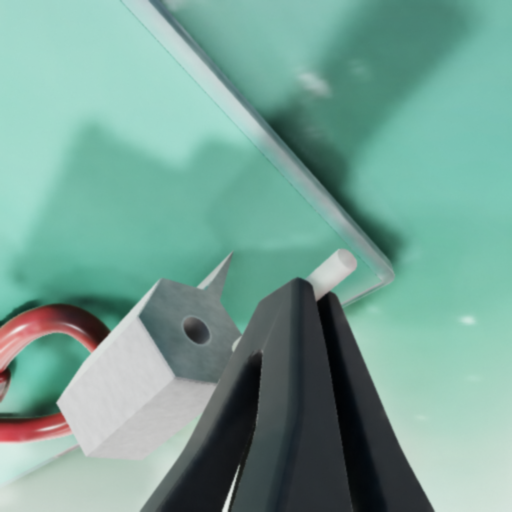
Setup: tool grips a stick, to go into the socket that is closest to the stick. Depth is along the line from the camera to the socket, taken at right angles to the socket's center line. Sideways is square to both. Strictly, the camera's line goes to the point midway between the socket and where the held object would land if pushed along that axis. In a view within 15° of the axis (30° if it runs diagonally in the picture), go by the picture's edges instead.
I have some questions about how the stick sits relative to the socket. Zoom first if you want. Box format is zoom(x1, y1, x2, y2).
zoom(160, 280, 330, 450)
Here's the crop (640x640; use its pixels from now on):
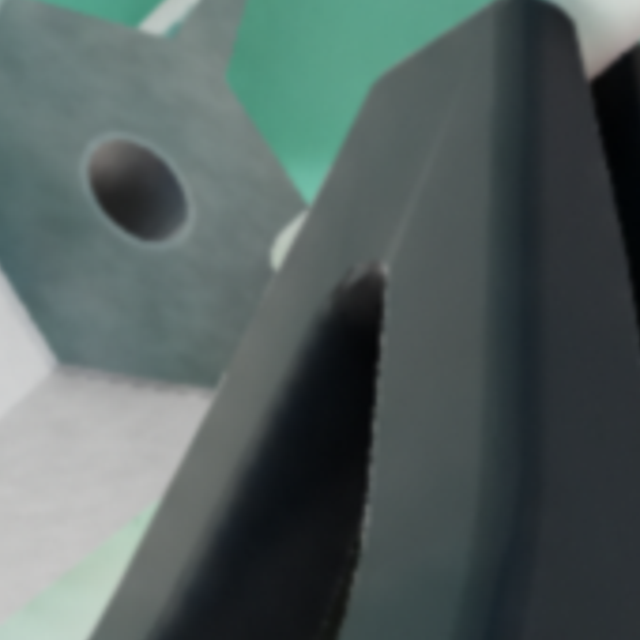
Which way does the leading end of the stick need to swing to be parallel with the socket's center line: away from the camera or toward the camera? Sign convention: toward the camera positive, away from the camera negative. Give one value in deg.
+9
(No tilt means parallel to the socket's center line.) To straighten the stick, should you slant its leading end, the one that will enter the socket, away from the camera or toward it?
toward
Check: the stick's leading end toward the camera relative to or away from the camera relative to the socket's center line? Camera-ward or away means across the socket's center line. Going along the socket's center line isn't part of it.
Toward
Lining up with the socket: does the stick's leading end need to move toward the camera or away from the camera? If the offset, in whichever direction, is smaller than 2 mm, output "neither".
Away
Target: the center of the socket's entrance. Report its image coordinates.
(138, 190)
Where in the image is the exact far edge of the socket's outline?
(168, 165)
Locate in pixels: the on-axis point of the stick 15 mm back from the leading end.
(444, 145)
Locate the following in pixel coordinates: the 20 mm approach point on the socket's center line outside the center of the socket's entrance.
(327, 13)
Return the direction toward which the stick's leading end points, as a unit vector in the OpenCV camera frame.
[-0.53, 0.55, 0.64]
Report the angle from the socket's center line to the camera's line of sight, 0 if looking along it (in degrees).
49°
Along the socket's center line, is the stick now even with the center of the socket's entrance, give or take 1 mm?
No
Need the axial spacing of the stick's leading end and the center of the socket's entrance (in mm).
10.0 mm
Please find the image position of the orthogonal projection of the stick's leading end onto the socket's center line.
(228, 105)
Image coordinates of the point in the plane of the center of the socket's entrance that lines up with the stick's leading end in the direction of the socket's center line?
(206, 348)
